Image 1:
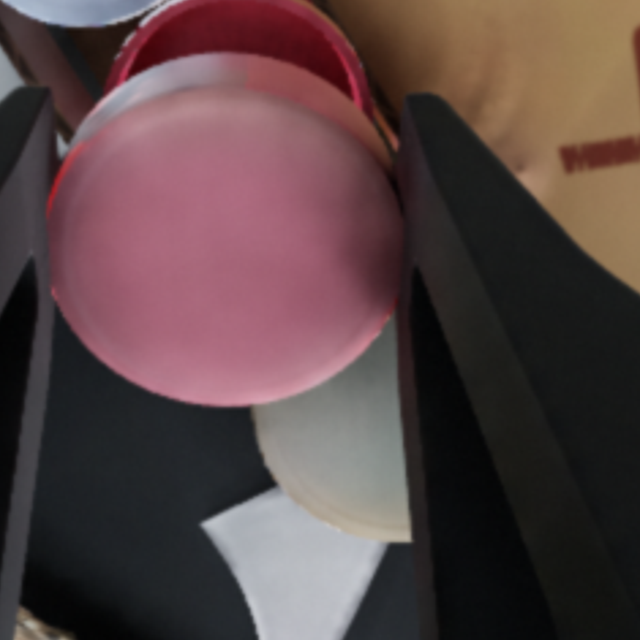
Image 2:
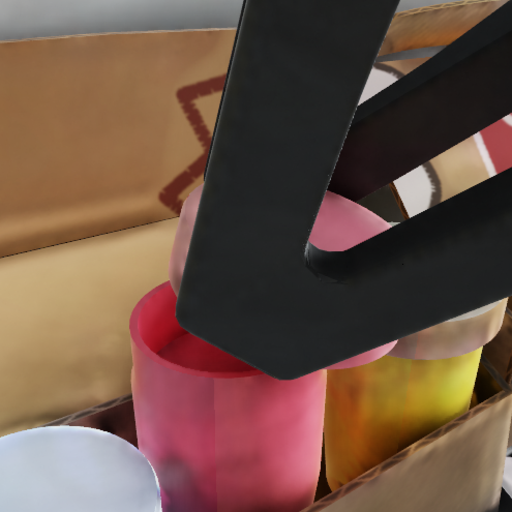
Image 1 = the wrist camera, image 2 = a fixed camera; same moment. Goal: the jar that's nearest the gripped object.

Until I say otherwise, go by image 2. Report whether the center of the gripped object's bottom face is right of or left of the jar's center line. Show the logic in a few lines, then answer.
Leading end at (289,292), jar at (230,317)
Gap along the axis ≈ 4.4 mm
Pushed straight on, it lands at (288,320)
Its miss has a component of 57.8 px right
Scale that way ≈ 7.77 px/mm
Offset = 57.8 / 7.77 = 7.4 mm
Final answer: right
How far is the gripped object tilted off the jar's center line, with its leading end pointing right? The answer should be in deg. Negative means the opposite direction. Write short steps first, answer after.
Leading end at (289,292)
10 mm back along its center line: (312,226)
If it were straight, that would be at (291,222)
The difference has a component of 20.5 px right
At about 8.31 px/mm, that's 20.5 / 8.31 = 2.5 mm
Its rear end leans asin(2.5 / 10) = 14° that way, so its leading end points left
Final answer: -14
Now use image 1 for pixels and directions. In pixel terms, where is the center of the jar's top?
(236,124)
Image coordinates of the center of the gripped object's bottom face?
(227,212)
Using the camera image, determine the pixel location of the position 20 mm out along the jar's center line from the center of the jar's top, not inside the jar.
(235,154)
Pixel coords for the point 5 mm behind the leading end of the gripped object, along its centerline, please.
(226,237)
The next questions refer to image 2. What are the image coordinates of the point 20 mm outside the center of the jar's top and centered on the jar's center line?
(228,174)
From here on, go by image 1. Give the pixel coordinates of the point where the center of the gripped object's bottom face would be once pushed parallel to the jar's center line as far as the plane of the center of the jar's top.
(228,204)
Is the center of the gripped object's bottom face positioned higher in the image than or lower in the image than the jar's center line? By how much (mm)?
lower, 7.4 mm
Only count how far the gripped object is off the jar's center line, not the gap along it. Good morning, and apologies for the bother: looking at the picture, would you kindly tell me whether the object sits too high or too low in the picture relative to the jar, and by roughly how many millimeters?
Too low, by 7.4 mm
